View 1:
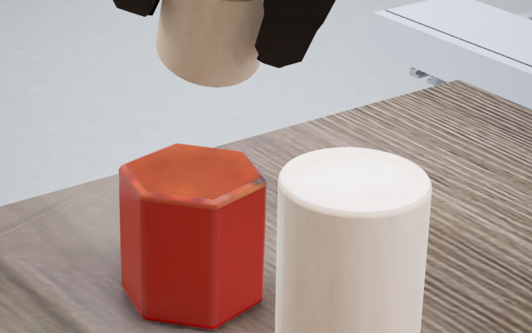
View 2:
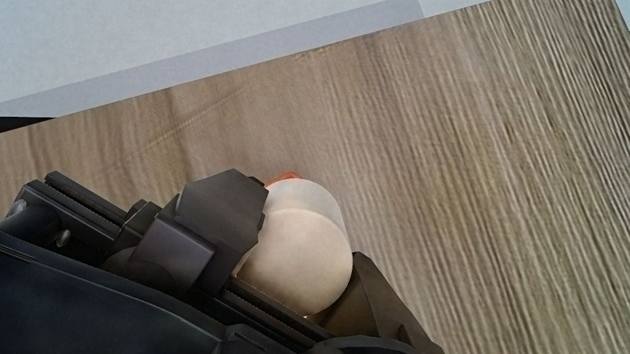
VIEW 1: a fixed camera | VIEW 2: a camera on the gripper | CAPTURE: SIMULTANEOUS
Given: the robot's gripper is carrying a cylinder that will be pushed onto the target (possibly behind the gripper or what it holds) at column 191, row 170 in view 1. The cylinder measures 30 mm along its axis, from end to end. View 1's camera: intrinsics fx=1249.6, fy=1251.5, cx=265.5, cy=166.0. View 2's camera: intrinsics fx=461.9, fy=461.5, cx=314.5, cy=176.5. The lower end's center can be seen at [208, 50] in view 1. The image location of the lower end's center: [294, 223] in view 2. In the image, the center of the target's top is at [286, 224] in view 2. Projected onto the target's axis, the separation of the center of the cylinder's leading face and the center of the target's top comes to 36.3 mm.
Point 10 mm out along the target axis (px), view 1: [191, 138]
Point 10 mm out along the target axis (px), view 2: [285, 222]
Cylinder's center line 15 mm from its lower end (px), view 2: [295, 242]
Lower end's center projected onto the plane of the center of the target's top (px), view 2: [296, 231]
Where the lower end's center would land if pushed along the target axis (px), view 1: [207, 172]
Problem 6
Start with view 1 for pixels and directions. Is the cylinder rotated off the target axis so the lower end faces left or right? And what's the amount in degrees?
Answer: 9° left
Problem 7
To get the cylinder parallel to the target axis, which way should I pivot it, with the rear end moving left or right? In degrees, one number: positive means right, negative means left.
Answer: -9
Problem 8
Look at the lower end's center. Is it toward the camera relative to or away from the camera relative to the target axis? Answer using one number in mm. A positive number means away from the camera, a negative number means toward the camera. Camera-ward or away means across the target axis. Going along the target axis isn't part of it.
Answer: -1.3
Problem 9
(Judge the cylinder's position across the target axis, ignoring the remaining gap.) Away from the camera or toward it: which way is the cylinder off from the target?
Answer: toward
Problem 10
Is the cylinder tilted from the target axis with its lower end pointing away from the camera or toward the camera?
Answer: Away
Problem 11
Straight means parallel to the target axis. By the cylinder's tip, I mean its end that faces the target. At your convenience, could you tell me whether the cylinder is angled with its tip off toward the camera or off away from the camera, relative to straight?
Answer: Away
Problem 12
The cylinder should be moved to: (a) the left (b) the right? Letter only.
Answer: a
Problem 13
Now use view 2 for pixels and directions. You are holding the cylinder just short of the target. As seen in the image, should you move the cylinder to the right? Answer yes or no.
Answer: No
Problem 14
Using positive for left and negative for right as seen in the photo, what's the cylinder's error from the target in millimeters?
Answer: -3.8 mm
